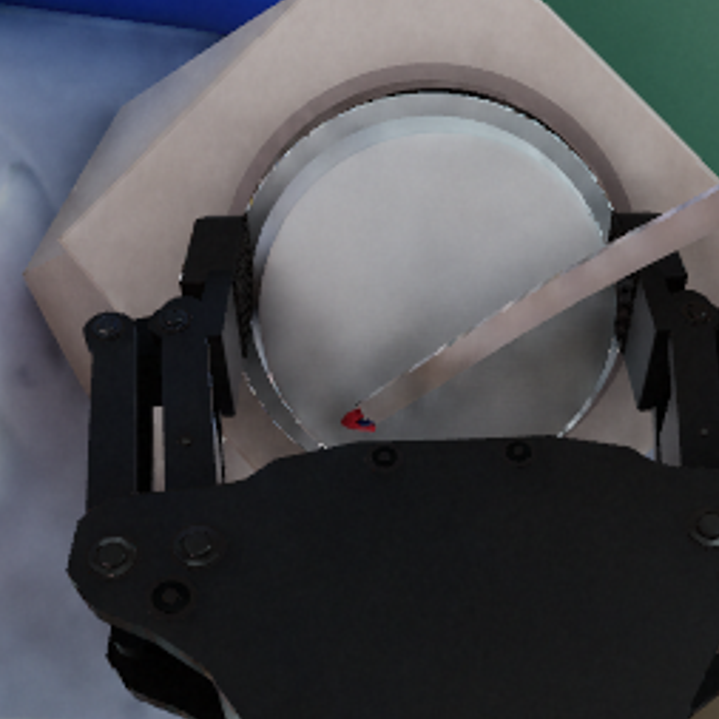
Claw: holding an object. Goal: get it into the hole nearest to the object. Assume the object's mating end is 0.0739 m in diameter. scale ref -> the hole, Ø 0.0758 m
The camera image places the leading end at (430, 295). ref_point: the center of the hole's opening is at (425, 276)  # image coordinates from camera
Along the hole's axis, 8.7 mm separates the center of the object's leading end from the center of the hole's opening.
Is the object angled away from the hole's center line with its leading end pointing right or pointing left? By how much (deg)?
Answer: left, 11°
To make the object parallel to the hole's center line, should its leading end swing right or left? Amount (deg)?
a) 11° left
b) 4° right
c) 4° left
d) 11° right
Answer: d
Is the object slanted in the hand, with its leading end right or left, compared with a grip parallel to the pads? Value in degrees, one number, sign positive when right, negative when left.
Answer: -1
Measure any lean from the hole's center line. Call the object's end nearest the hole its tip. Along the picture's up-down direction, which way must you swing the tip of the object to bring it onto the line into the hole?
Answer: Downward
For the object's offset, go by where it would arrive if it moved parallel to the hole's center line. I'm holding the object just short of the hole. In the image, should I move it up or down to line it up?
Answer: up
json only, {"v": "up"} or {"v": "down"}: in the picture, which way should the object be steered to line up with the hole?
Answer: {"v": "up"}
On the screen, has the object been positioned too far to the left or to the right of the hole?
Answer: It has been positioned too far to the right.
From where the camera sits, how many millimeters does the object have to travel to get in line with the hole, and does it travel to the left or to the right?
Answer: 1.8 mm, to the left
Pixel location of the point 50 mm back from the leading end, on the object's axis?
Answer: (460, 347)
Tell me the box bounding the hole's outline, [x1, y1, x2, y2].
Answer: [235, 79, 625, 469]
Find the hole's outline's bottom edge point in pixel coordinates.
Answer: (424, 469)
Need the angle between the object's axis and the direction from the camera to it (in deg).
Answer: 9°
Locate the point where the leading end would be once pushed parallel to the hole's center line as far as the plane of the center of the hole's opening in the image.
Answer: (435, 292)
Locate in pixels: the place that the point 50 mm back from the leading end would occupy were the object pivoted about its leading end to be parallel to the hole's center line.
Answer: (389, 323)
